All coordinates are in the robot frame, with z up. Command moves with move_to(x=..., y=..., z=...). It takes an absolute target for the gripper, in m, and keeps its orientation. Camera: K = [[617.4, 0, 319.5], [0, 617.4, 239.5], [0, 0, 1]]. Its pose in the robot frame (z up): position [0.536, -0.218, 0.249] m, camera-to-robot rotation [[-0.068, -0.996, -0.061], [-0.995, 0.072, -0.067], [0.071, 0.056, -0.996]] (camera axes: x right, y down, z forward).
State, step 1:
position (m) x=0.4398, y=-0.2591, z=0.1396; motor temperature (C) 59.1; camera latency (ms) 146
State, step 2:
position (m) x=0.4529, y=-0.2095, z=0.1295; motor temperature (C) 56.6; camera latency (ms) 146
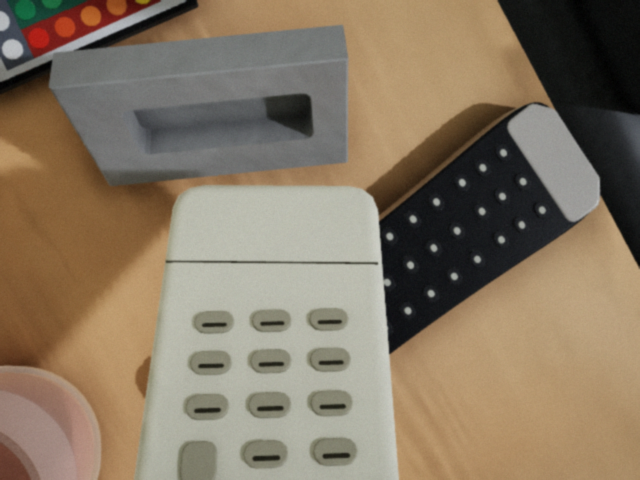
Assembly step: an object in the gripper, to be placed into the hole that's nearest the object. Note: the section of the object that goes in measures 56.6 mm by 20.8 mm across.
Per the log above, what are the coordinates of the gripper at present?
x=0.4529, y=-0.2095, z=0.1295

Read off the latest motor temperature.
56.6 C

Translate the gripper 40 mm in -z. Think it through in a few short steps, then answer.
Now at x=0.4529, y=-0.2095, z=0.1295
Move by x=0.0000, y=0.0000, z=-0.0400
x: 0.4529 + 0.0000 = 0.4529
y: -0.2095 + 0.0000 = -0.2095
z: 0.1295 - 0.0400 = 0.0895
So: move_to(x=0.4529, y=-0.2095, z=0.0895)

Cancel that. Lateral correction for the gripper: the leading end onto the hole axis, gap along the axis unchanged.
move_to(x=0.4512, y=-0.1938, z=0.1268)
